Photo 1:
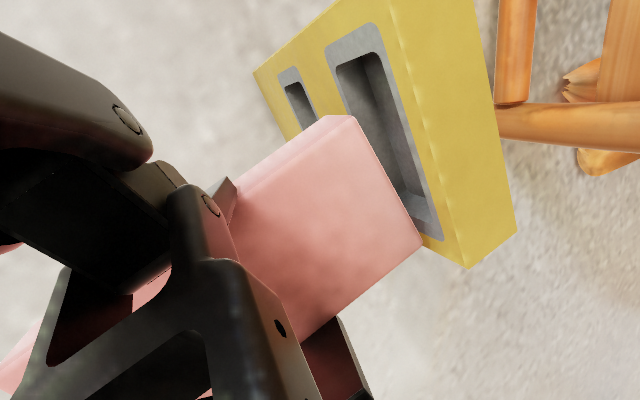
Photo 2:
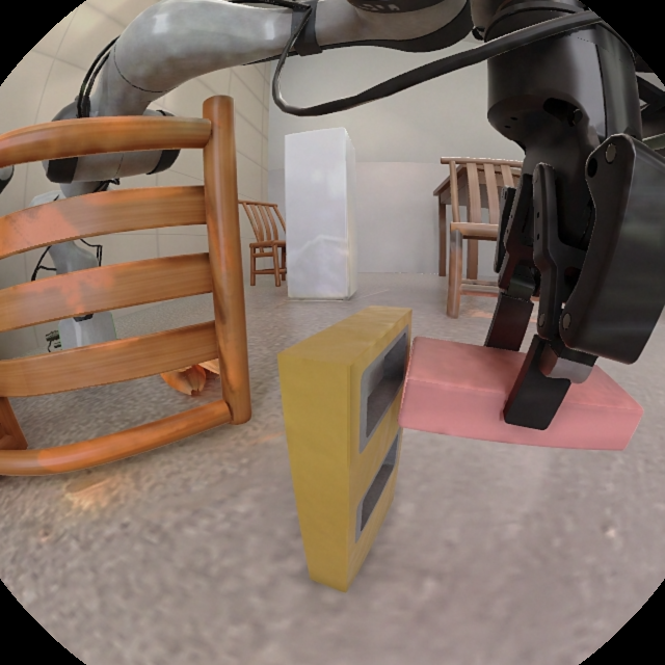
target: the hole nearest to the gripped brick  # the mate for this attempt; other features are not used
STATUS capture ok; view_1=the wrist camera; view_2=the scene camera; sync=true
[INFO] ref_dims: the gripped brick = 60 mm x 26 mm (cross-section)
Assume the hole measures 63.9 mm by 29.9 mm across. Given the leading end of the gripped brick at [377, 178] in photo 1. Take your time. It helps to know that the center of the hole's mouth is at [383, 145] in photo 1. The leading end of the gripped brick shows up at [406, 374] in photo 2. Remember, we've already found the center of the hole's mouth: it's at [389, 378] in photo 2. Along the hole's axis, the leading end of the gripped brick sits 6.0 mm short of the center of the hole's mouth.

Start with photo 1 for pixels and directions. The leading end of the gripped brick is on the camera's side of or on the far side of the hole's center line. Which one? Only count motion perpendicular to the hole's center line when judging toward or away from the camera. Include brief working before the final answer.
Photo 1: leading end at [377, 178], hole at [383, 145]
Photo 2: leading end at [406, 374], hole at [389, 378]
Let g be the gap along the axis, d the offset away from photo 1's camera, and s the offset downward in photo 1
s ≈ 9.6 mm
In photo 1 it looks 8.1 mm out along the axis: 0.88 g + 0.48 d - 0.02 s = 8.1
In photo 2 it looks -2.9 mm across the axis (down is positive): 0.66 d - 0.75 s = -2.9
Solving: g = 5.9 mm, d = 6.5 mm
Answer: Far side
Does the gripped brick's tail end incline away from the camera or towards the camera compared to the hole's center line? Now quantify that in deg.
Away, 8°
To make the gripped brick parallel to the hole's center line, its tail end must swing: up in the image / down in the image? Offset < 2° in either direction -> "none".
Up
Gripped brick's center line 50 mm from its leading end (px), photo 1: [274, 257]
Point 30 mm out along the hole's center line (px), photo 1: [316, 185]
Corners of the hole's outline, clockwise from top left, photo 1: [333, 67], [377, 49], [434, 225], [387, 206]
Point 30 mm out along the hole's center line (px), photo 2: [451, 387]
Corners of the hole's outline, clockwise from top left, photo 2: [406, 331], [403, 379], [365, 440], [367, 375]
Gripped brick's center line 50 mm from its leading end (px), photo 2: [498, 389]
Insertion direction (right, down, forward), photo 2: [-0.89, -0.10, 0.44]
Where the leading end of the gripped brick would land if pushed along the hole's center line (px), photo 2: [395, 373]
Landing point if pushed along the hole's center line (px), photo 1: [389, 171]
